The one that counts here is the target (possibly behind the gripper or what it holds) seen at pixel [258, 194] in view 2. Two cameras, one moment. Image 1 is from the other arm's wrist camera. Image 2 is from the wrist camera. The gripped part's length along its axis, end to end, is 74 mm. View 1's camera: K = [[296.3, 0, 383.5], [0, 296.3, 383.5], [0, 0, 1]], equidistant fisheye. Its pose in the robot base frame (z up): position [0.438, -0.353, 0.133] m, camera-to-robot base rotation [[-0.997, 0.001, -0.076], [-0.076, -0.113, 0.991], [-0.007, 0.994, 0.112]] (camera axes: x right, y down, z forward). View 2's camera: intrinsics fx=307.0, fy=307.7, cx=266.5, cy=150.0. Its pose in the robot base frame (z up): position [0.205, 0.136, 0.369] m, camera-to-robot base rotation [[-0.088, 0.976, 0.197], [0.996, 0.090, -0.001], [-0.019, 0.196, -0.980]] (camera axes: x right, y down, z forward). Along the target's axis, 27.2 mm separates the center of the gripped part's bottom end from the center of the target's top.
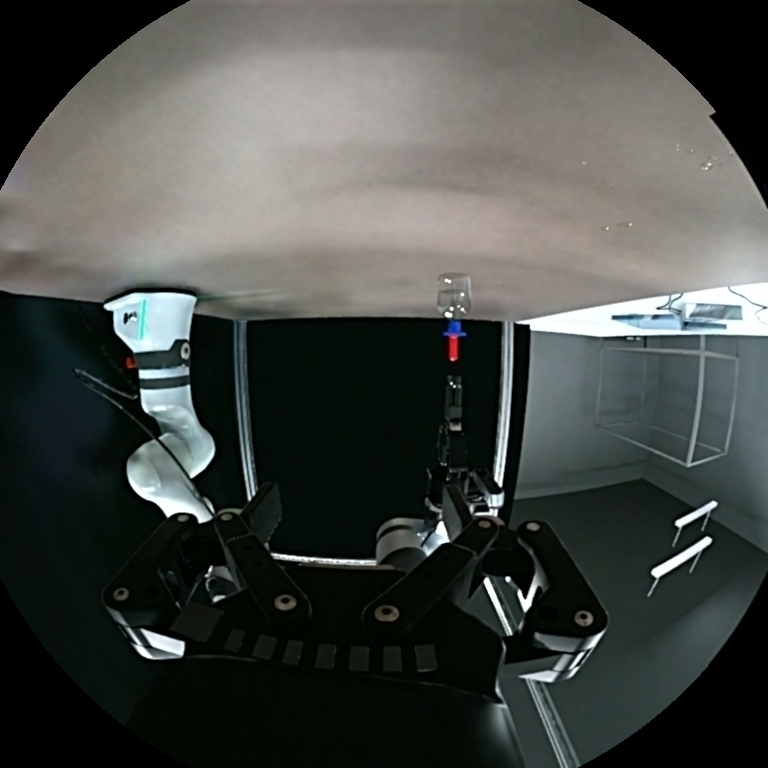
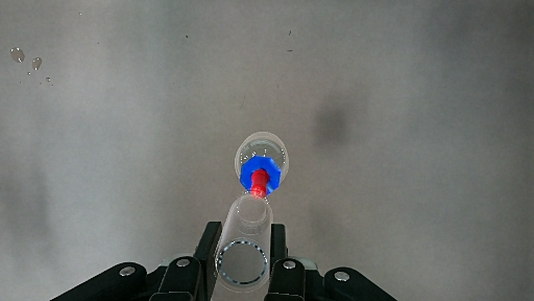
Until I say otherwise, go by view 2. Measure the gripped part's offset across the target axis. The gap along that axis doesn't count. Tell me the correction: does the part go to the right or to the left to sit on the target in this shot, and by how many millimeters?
To the right, 3 millimeters

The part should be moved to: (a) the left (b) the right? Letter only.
b

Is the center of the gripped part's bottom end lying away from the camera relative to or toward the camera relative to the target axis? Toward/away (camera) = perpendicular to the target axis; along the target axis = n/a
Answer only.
Toward

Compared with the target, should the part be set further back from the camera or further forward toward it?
Further back
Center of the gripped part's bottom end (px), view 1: (454, 376)
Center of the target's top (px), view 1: (453, 360)
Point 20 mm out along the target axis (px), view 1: (453, 371)
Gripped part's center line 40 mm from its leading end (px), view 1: (453, 399)
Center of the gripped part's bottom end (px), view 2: (252, 204)
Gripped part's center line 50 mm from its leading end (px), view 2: (246, 240)
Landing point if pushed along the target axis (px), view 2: (255, 191)
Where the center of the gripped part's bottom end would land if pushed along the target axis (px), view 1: (454, 360)
